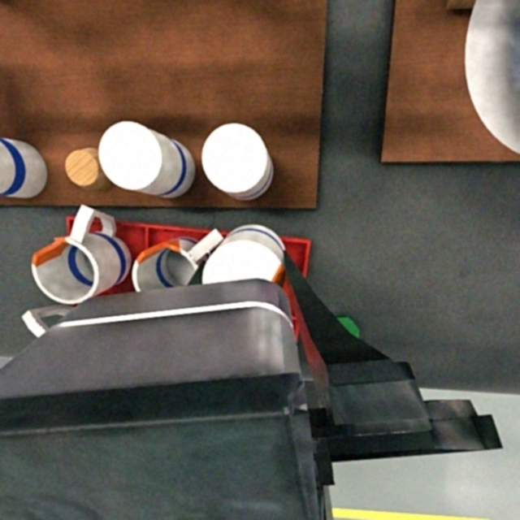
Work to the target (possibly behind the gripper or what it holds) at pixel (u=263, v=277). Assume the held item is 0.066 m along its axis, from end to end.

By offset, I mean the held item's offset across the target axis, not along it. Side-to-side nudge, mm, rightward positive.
7 mm
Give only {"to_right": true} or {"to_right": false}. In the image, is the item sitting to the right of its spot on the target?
{"to_right": false}
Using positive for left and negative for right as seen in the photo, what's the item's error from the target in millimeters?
+7 mm
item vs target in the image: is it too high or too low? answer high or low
high
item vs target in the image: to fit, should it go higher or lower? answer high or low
low
